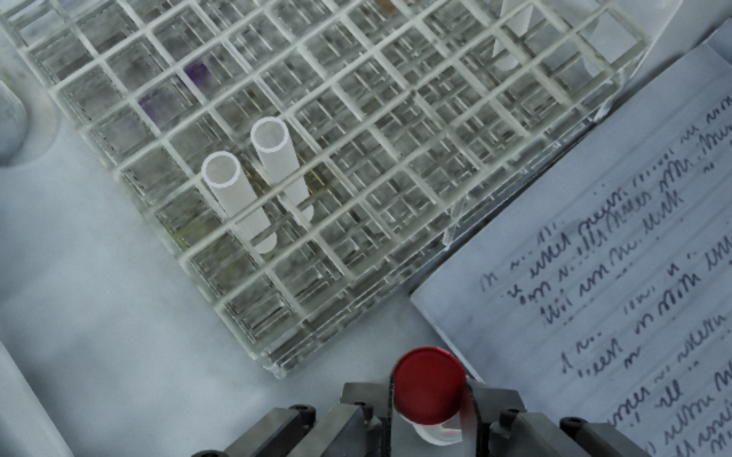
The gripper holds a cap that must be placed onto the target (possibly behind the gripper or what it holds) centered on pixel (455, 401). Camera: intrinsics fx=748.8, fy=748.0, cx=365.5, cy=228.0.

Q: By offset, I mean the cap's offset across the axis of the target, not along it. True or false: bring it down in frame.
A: True
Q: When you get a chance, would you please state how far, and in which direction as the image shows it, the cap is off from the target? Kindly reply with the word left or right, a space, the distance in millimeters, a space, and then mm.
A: left 9.4 mm
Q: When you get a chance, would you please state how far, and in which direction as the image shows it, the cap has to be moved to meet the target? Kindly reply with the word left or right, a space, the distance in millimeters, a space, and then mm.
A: right 9.4 mm
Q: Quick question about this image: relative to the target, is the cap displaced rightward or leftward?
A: It's displaced leftward.
